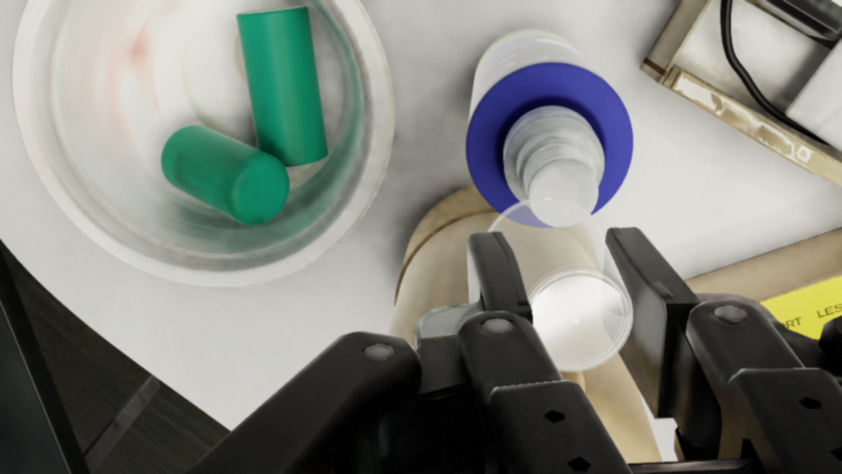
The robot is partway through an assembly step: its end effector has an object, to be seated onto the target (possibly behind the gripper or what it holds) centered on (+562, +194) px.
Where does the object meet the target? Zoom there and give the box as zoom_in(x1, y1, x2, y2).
zoom_in(390, 110, 670, 390)
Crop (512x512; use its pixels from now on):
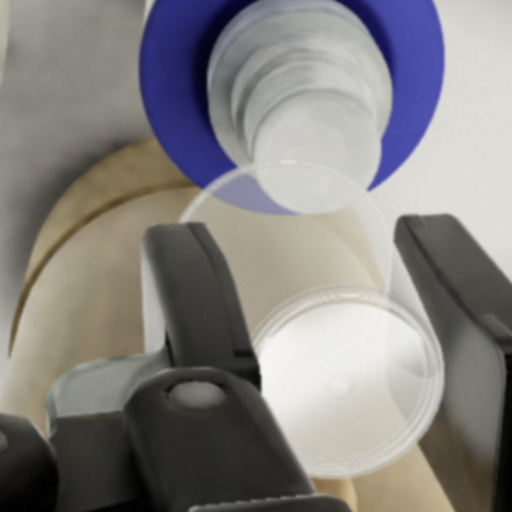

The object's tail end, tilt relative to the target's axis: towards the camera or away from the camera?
away

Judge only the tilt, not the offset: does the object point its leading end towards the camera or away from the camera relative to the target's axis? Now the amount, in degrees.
3° towards

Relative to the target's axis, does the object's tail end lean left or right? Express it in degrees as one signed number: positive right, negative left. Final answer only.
7

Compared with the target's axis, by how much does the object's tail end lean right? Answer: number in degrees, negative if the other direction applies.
7

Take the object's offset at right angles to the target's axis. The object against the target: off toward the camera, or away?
away

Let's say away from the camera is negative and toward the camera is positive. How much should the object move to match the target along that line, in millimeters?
+4.8 mm
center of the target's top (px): (316, 153)
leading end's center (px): (279, 267)
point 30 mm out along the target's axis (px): (336, 223)
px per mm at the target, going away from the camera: 7.2
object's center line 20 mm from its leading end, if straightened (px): (290, 331)
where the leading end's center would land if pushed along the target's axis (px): (267, 199)
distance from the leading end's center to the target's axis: 9.0 mm
